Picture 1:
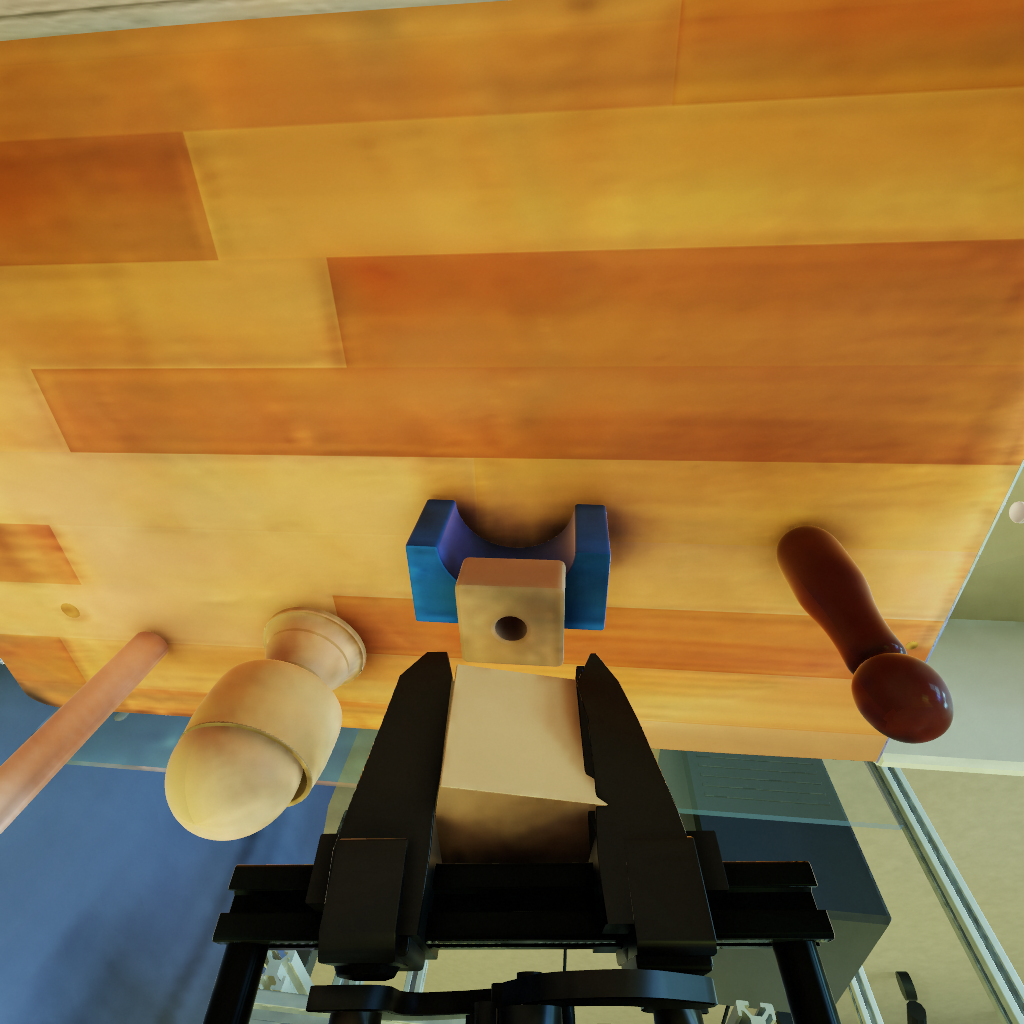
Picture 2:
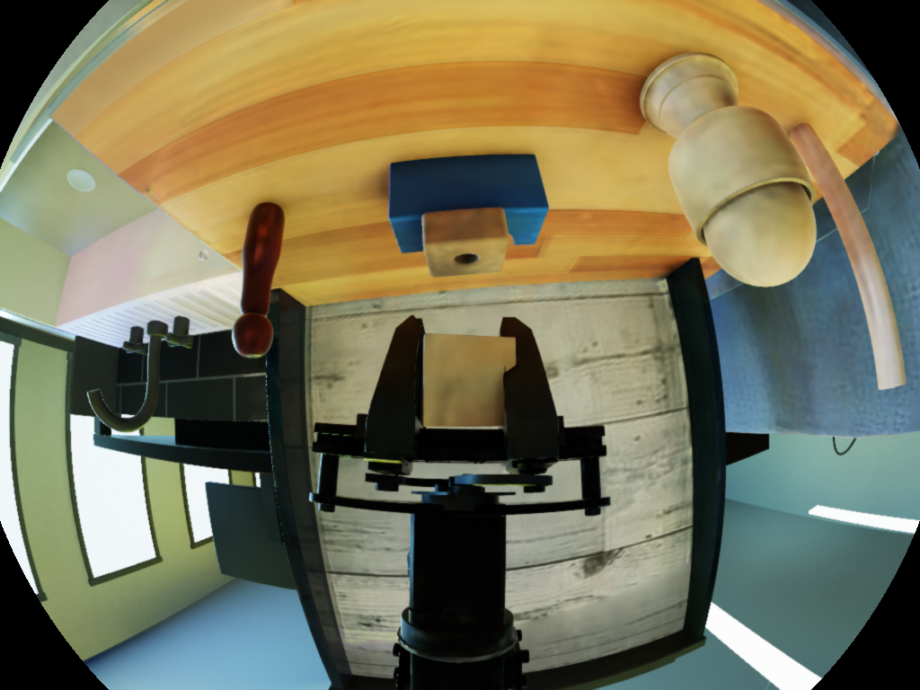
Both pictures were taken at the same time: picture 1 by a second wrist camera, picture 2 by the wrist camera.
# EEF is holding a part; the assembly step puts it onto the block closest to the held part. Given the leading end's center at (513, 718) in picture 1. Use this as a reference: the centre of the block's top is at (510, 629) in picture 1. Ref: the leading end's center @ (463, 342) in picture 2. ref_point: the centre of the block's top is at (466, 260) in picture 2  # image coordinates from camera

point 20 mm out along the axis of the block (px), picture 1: (501, 684)

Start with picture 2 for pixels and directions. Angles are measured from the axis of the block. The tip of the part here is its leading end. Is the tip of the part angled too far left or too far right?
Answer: Too far right

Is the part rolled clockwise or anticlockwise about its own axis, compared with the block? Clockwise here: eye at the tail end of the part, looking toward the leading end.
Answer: clockwise
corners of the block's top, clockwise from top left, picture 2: (422, 246), (510, 238), (502, 273), (430, 279)

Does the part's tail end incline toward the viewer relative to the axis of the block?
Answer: no

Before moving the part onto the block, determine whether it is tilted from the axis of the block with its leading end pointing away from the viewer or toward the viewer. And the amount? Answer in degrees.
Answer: 2.0° toward

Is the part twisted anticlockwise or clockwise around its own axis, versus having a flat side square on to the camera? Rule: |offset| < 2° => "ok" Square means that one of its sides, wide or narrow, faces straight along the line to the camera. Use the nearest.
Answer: clockwise
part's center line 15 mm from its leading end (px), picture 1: (513, 777)

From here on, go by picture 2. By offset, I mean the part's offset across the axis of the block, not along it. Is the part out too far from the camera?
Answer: Yes
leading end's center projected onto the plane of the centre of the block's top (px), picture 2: (456, 263)
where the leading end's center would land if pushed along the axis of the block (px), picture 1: (524, 625)
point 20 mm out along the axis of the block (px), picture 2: (471, 310)

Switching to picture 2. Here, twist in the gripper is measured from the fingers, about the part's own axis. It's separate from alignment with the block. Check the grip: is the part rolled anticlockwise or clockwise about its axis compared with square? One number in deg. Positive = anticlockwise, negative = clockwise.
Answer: -11.0
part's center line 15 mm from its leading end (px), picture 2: (462, 385)
